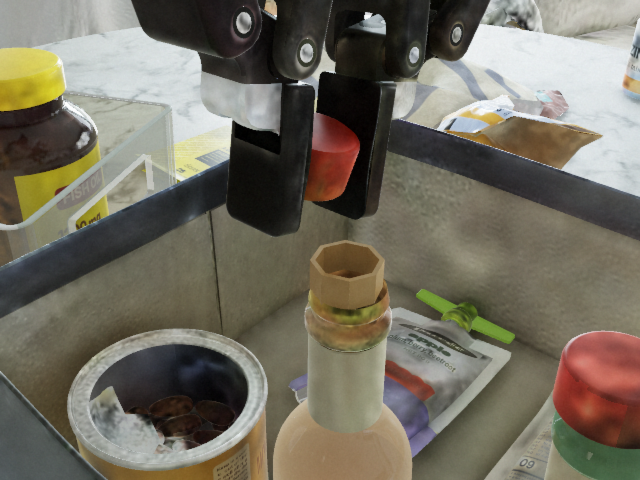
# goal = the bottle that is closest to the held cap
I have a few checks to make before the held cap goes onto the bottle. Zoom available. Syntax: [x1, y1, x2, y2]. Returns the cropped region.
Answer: [200, 50, 510, 360]
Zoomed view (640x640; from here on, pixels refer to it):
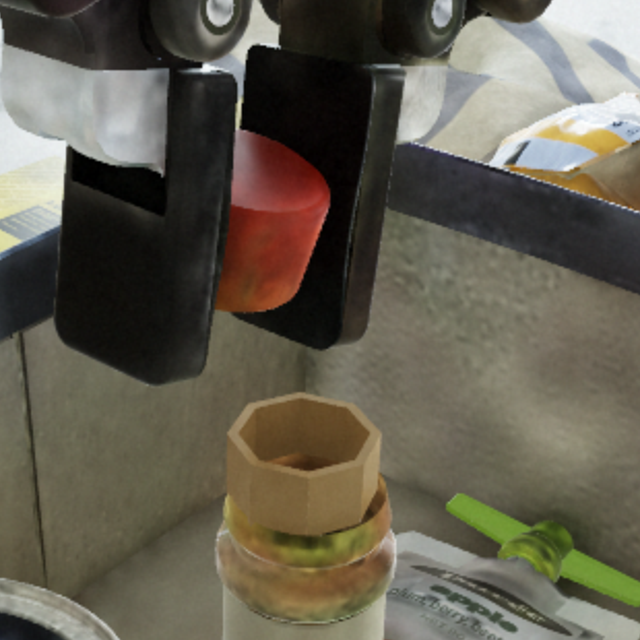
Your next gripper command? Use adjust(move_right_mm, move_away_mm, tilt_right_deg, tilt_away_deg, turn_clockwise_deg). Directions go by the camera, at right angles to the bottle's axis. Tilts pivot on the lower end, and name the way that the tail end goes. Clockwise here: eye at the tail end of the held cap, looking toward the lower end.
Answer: adjust(12.9, 0.5, -15, 0, 0)
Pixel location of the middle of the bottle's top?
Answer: (304, 433)
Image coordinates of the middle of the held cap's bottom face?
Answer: (210, 259)
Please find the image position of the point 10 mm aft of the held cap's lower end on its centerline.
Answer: (232, 191)
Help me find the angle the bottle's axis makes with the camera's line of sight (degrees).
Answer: 56°
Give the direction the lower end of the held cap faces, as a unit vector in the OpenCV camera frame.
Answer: [-0.28, 0.81, 0.52]
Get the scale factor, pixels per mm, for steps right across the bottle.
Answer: 7.3
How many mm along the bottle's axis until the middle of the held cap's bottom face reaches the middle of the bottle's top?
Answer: 26.9 mm
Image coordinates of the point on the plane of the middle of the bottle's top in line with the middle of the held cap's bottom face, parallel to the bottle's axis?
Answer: (210, 433)
